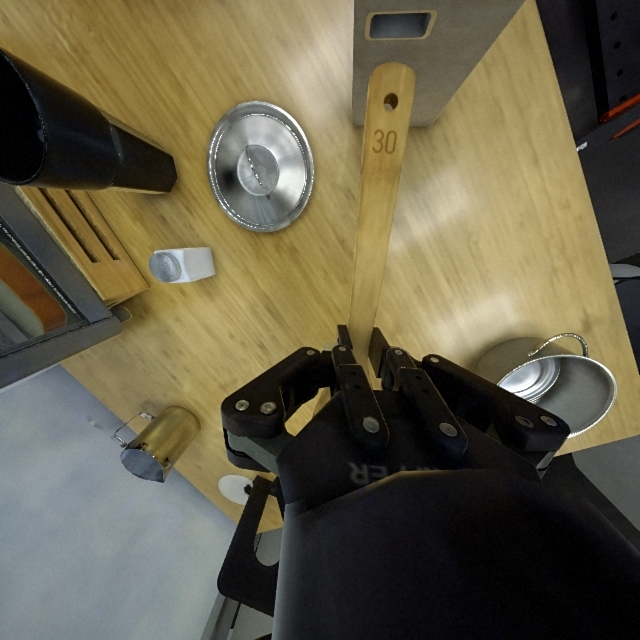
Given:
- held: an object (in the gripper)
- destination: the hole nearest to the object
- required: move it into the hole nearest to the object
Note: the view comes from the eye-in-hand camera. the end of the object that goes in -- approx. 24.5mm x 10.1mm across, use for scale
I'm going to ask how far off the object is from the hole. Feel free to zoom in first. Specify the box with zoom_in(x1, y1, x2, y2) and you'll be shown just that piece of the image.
zoom_in(240, 0, 590, 350)
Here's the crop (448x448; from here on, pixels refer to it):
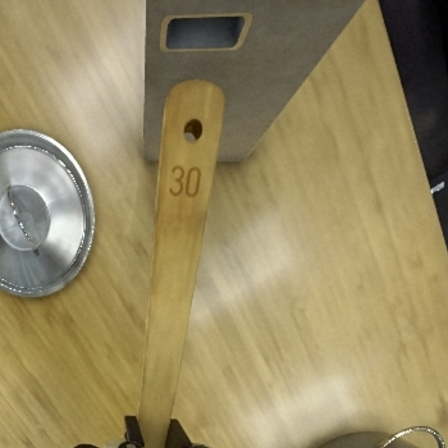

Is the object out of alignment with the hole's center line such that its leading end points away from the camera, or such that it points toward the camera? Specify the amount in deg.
Away, 2°

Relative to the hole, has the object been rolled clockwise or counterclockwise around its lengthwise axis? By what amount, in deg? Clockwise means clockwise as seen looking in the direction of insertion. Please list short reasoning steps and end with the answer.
Across its leading end, its midline runs from (177, 83) to (215, 87)
Matched to the hole, that would run from (177, 85) to (215, 85)
So it's rolled about 7° clockwise
Answer: Clockwise, 7°
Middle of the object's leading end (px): (196, 85)
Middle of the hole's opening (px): (203, 33)
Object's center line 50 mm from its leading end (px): (178, 224)
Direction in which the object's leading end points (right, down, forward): [0.07, -0.94, -0.33]
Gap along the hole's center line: 16.2 mm
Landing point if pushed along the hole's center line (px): (203, 30)
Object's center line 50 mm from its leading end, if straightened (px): (178, 225)
